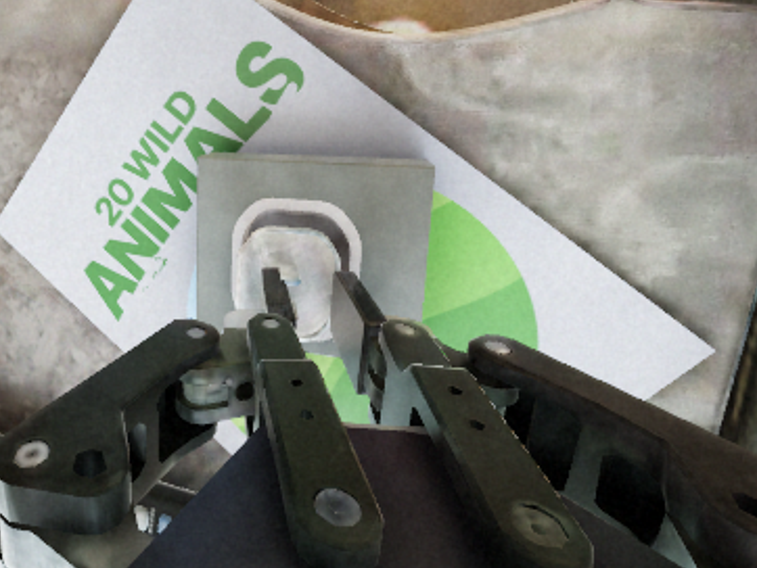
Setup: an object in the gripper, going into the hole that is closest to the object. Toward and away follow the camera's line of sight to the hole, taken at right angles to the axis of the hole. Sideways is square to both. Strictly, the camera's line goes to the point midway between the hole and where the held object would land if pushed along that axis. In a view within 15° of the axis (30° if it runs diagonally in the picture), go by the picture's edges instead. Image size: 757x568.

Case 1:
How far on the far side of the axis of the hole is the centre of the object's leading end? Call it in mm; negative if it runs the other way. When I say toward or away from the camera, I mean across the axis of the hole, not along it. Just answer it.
4
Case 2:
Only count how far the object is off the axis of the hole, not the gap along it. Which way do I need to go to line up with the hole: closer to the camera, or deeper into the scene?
Closer to the camera.
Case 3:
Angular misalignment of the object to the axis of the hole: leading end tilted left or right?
Left
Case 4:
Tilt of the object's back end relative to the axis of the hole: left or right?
Right
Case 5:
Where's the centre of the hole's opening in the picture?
(293, 270)
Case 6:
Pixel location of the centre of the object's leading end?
(286, 282)
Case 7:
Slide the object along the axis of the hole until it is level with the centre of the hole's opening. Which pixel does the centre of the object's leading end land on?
(288, 278)
